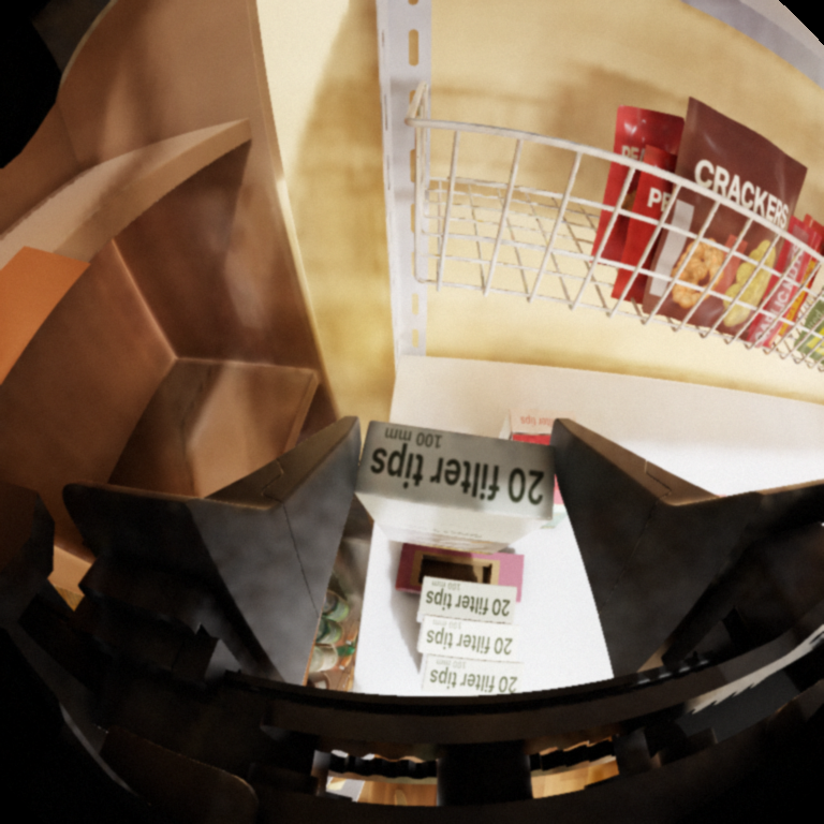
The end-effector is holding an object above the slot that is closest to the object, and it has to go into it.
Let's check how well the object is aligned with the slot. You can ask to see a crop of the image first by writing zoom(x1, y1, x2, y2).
zoom(260, 430, 570, 740)
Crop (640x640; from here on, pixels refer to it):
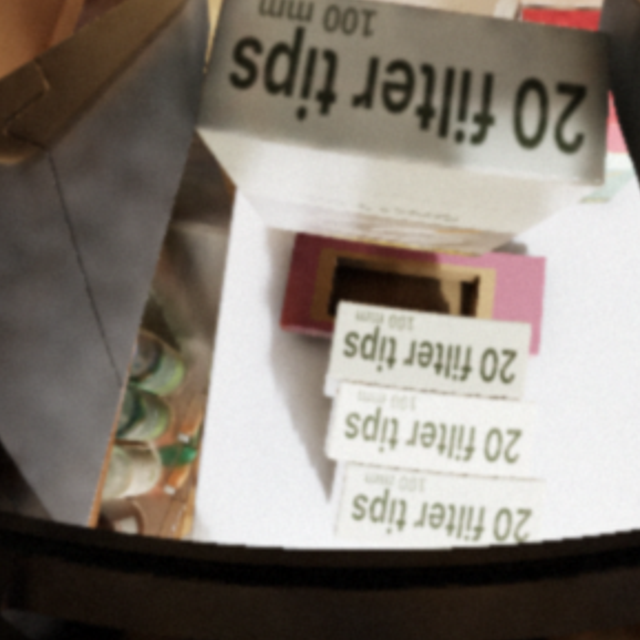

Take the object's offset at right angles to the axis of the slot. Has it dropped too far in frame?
No

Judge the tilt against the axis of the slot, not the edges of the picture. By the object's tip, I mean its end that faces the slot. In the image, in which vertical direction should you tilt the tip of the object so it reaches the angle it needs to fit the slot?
Down

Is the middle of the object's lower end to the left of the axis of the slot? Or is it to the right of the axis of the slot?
left

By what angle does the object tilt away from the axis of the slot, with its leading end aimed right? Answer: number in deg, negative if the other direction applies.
2

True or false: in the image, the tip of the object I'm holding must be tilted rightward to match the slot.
False
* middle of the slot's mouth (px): [404, 295]
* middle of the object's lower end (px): [378, 201]
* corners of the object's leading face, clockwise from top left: [279, 142], [490, 173], [480, 258], [263, 225]
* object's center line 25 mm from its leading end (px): [383, 183]
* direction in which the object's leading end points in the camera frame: [0.03, 0.45, 0.89]

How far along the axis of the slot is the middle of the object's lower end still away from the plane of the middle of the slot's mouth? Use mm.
Can't tell exactly when looking along the axis: about 88 to 120 mm. A look from the side would settle it.
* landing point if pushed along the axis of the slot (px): [359, 284]
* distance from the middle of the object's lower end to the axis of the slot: 18.1 mm
